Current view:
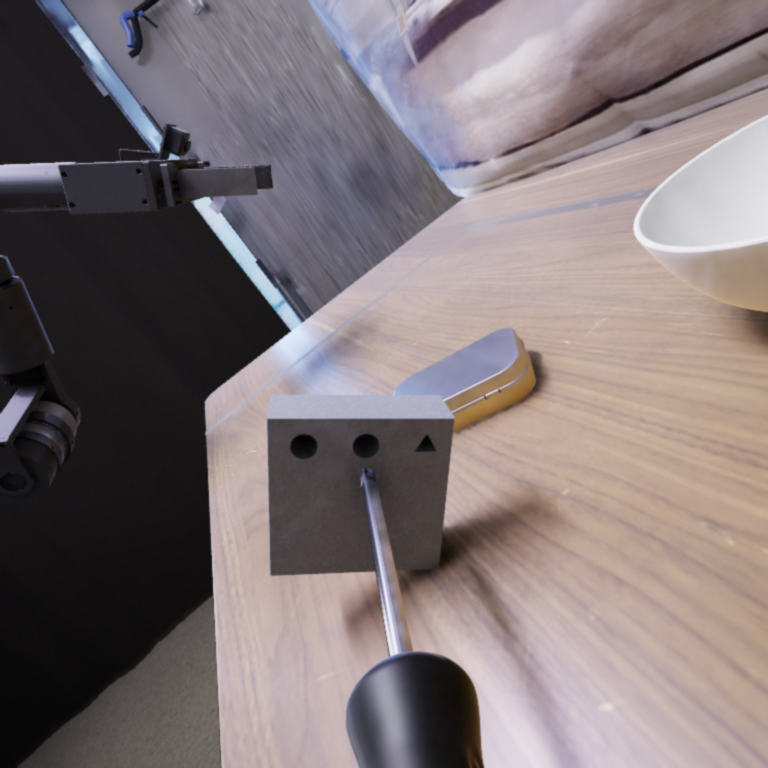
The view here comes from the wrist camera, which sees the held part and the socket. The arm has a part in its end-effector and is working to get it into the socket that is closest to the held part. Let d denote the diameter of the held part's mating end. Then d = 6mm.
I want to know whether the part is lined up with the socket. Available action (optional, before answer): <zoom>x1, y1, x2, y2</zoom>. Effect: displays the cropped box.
<zoom>320, 410, 420, 510</zoom>
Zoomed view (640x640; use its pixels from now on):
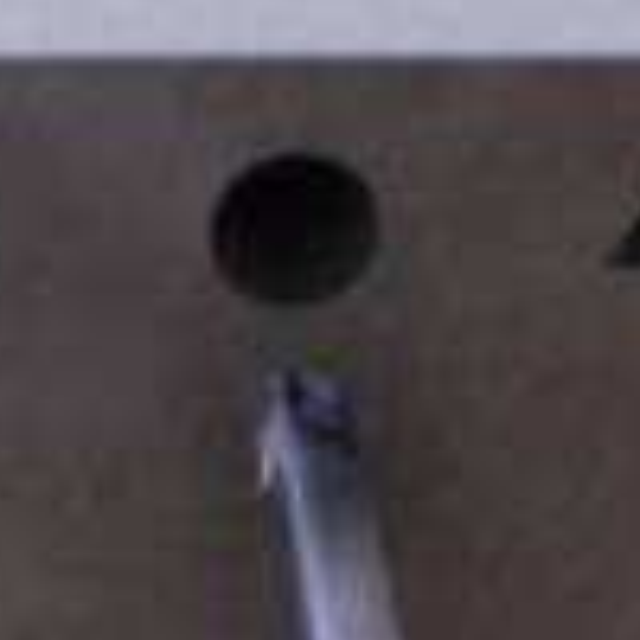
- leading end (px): [295, 378]
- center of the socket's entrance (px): [294, 231]
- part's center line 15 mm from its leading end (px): [317, 499]
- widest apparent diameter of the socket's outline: 171 px
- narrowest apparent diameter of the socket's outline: 152 px
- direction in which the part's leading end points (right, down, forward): [-0.12, -0.33, 0.94]
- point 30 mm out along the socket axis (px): [345, 470]
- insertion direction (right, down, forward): [-0.13, -0.33, 0.93]
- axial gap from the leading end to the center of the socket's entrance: 5.0 mm
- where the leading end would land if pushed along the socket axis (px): [287, 341]
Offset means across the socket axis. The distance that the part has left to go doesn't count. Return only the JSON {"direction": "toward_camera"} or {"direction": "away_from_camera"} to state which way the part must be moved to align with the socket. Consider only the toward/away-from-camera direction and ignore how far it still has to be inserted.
{"direction": "toward_camera"}
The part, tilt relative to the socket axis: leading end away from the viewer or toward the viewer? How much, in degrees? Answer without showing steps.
away, 1°
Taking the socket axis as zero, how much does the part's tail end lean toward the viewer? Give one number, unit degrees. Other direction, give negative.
1
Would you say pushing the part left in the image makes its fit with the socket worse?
Yes
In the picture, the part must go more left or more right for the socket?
More right
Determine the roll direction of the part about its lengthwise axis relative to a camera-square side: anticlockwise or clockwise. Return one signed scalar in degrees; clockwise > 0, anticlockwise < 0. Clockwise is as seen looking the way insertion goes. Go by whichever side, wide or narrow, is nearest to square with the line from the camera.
23
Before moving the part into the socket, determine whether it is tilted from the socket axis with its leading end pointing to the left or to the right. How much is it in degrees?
0°
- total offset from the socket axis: 7.9 mm
